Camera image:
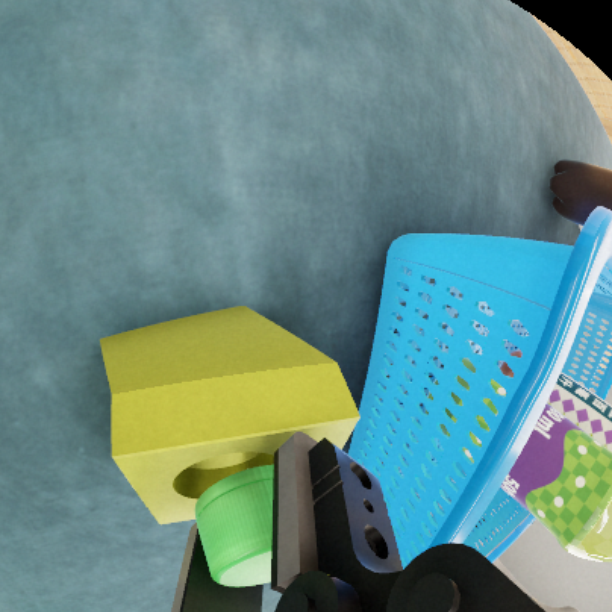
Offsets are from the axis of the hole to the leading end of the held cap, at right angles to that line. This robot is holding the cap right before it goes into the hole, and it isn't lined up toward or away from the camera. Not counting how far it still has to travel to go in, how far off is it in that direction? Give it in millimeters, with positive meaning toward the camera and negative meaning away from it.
+8.4 mm
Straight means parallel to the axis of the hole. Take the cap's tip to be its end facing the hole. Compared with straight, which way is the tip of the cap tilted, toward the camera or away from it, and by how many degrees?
Away from the camera, 9°
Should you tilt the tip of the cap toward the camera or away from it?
toward
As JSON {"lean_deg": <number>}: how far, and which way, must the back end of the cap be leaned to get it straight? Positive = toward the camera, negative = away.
{"lean_deg": -9}
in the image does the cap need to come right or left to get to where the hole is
left
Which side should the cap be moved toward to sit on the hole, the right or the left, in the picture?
left
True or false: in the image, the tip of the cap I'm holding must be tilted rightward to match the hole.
True
